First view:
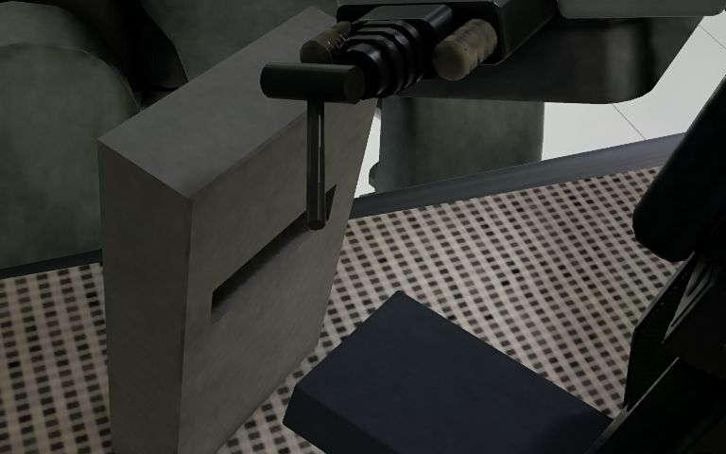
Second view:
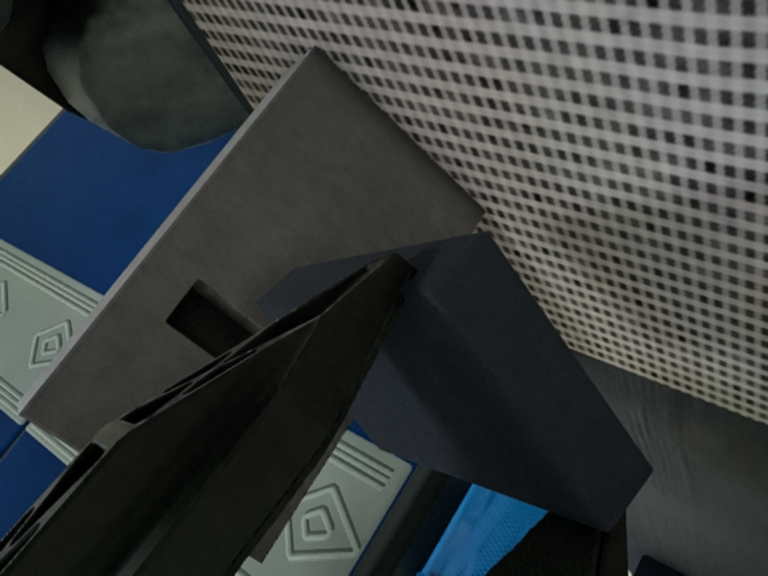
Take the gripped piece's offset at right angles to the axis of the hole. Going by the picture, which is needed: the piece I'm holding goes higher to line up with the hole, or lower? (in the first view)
higher

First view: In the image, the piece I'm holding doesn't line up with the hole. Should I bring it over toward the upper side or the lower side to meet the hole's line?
upper

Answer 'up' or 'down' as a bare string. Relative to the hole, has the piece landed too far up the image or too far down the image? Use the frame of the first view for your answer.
down
